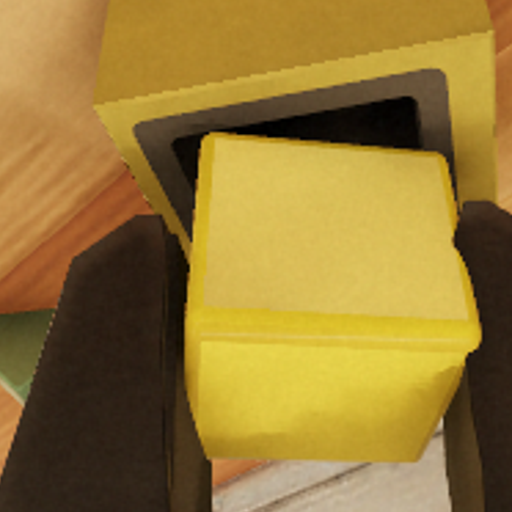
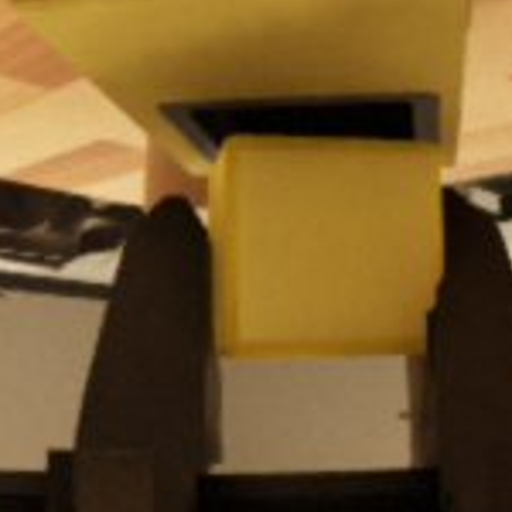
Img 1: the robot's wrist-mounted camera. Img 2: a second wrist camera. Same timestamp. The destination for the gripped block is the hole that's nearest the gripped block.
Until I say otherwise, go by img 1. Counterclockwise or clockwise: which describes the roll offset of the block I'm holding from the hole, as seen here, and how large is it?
Clockwise, 19°.
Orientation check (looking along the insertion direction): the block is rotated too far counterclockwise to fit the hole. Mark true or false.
False
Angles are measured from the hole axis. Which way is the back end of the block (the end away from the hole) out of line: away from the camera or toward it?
Toward it
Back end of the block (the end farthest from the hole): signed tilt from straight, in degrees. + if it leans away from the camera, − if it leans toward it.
-3°
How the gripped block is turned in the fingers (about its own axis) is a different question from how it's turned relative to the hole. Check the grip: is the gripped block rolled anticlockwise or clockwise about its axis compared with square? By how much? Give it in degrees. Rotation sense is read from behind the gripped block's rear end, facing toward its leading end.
10° clockwise
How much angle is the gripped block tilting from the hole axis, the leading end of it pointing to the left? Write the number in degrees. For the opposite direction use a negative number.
-1
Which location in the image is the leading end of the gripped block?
(312, 216)
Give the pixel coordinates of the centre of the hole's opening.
(315, 197)
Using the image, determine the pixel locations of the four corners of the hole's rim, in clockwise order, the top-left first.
(167, 139), (417, 93), (437, 244), (235, 277)
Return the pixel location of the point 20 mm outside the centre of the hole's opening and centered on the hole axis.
(323, 321)
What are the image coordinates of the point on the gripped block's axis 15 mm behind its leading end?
(316, 305)
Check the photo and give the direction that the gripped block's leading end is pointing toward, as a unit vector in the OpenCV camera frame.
[-0.06, -0.77, 0.63]
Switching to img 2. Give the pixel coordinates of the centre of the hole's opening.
(311, 136)
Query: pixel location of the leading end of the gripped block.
(315, 156)
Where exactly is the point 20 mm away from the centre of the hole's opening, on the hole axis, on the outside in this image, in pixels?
(311, 269)
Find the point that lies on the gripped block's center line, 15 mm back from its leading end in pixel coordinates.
(316, 256)
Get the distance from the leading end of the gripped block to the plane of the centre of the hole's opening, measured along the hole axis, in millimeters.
3.1
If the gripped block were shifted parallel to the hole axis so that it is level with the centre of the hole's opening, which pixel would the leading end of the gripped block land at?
(315, 136)
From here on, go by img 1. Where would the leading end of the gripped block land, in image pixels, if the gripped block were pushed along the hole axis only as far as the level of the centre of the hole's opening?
(311, 198)
